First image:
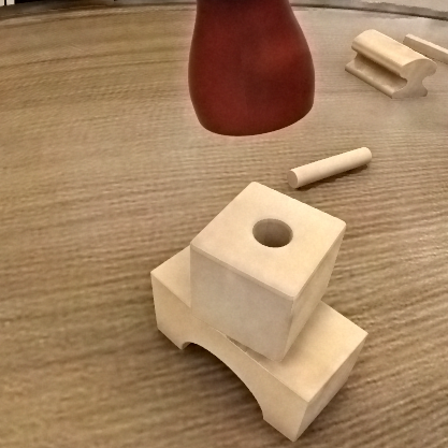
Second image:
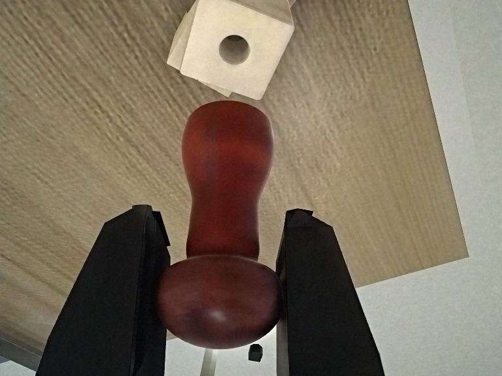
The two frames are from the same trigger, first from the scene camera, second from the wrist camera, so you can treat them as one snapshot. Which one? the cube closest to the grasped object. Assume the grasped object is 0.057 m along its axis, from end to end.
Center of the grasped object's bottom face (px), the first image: (255, 109)
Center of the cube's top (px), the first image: (272, 231)
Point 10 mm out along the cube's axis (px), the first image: (277, 199)
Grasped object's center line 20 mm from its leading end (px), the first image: (243, 14)
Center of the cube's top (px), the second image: (234, 51)
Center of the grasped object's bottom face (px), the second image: (229, 128)
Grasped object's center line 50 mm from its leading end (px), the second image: (219, 312)
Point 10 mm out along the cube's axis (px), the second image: (233, 66)
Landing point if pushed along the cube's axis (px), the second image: (231, 73)
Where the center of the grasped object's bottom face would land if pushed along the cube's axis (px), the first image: (241, 222)

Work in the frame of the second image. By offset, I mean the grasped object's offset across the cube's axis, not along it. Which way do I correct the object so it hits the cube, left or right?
right

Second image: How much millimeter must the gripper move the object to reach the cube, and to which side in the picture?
0.7 mm to the right

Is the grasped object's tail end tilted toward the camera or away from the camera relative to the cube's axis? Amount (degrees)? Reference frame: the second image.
Away, 16°

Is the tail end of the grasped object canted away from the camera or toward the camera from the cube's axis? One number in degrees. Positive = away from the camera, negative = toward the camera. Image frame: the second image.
16

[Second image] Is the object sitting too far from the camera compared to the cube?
Yes

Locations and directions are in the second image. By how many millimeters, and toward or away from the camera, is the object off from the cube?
7.8 mm away from the camera.
